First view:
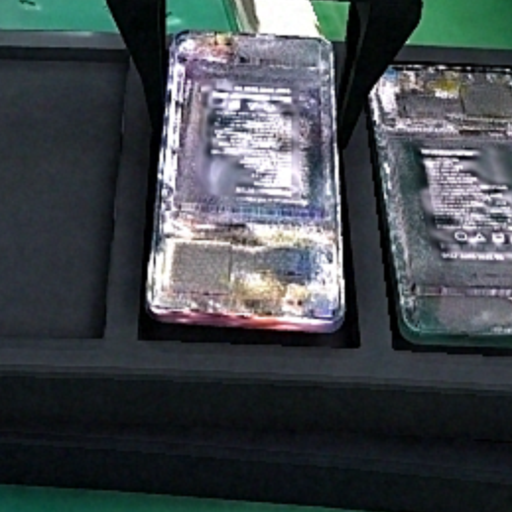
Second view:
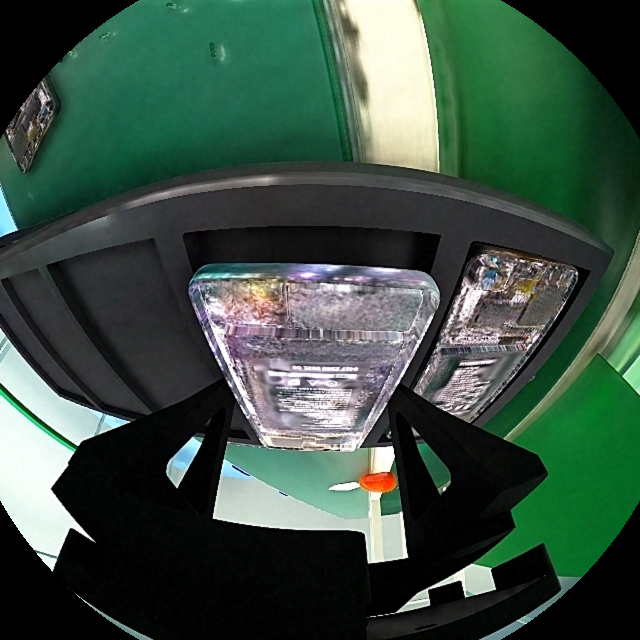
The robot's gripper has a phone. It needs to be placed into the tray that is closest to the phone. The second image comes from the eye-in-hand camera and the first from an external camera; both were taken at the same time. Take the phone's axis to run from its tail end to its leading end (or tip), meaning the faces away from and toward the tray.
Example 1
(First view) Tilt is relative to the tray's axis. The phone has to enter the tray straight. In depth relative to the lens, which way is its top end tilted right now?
Toward the lens
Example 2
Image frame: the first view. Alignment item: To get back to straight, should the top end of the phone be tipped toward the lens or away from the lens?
The top end should be tipped 3° away from the lens.
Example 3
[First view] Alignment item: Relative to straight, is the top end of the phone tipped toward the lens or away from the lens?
The top end is tipped 3° toward the lens.
